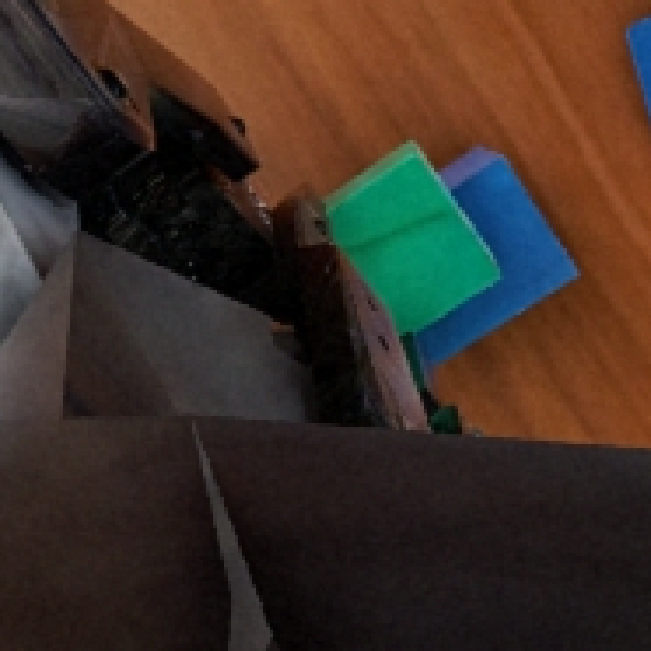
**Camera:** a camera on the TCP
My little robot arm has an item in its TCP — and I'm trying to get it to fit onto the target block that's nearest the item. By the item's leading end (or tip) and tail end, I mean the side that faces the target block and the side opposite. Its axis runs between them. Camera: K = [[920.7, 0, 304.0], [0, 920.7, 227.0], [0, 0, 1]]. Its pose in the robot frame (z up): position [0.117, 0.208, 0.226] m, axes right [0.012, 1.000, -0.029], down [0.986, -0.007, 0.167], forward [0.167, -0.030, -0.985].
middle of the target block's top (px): (415, 297)
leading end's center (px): (323, 282)
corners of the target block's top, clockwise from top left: (250, 318), (503, 152), (583, 275), (332, 434)
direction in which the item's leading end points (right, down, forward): [0.05, -0.27, 0.96]
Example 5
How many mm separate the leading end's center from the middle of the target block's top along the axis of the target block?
Hard to tell from nearly end-on: roughly 0 to 20 mm. A side view would help.
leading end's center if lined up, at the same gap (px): (417, 302)
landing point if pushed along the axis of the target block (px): (324, 277)
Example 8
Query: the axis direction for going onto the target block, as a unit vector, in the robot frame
[0.00, 0.00, -1.00]
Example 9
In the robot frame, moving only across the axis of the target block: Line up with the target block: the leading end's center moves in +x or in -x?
+x
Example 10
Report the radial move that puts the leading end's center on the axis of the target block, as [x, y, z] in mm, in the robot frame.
[4.1, 18.3, 0.0]
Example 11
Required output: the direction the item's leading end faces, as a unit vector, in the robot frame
[-0.10, 0.02, -0.99]
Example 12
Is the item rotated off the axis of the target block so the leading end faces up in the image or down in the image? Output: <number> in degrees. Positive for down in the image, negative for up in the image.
-6
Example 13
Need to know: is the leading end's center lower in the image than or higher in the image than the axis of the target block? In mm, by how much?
higher, 3.9 mm
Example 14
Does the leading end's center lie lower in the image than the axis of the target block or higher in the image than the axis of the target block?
higher
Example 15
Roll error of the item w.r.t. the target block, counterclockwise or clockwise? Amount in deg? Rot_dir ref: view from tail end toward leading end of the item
counterclockwise, 1°
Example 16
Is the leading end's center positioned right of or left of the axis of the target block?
left
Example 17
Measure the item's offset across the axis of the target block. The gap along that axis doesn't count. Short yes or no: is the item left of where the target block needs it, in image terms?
Yes
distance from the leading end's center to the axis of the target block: 18.7 mm
